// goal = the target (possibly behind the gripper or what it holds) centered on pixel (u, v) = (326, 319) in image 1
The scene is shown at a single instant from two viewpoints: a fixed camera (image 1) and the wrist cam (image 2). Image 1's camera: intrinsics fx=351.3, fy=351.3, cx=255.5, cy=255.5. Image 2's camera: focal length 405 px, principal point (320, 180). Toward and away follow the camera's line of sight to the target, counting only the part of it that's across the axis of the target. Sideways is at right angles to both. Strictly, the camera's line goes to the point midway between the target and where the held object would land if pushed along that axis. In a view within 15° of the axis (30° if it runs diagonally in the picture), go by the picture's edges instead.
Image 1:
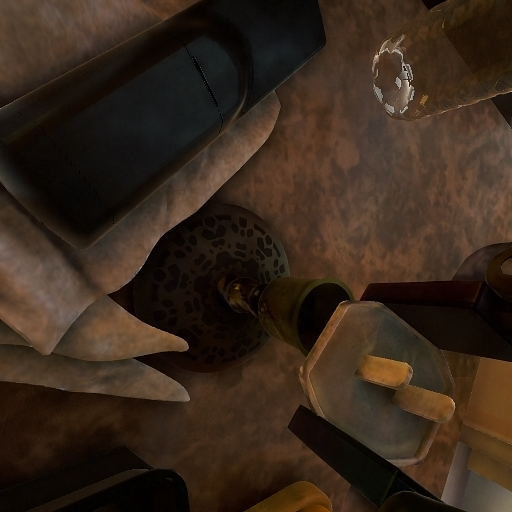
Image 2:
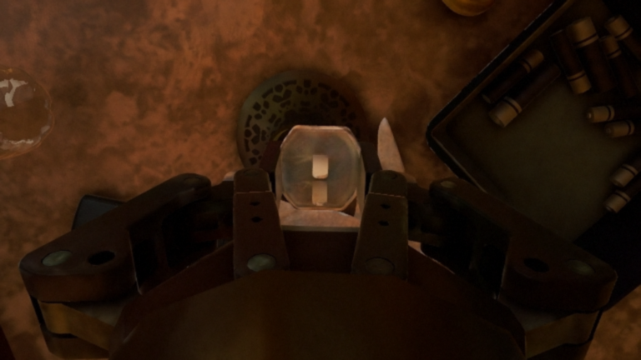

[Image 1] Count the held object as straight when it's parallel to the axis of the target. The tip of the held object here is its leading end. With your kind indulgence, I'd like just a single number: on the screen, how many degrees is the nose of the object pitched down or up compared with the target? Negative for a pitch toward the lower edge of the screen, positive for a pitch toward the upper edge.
-6°

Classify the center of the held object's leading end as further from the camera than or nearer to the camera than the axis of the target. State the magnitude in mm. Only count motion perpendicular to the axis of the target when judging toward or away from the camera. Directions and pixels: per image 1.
6 mm nearer

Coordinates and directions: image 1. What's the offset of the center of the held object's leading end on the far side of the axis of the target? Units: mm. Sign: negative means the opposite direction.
-6

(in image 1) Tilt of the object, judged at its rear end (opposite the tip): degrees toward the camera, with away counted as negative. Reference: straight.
18°

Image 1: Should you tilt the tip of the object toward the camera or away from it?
toward
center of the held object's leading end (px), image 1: (376, 379)
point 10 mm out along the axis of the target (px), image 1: (347, 325)
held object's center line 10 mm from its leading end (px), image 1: (401, 386)
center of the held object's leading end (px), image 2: (320, 168)
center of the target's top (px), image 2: (294, 153)
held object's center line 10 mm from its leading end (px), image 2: (320, 179)
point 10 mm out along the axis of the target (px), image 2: (293, 156)
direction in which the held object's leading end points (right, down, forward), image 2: [0.01, -0.50, 0.86]
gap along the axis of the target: 30 mm
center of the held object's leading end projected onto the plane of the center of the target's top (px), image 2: (320, 158)
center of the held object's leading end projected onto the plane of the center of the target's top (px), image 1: (304, 348)
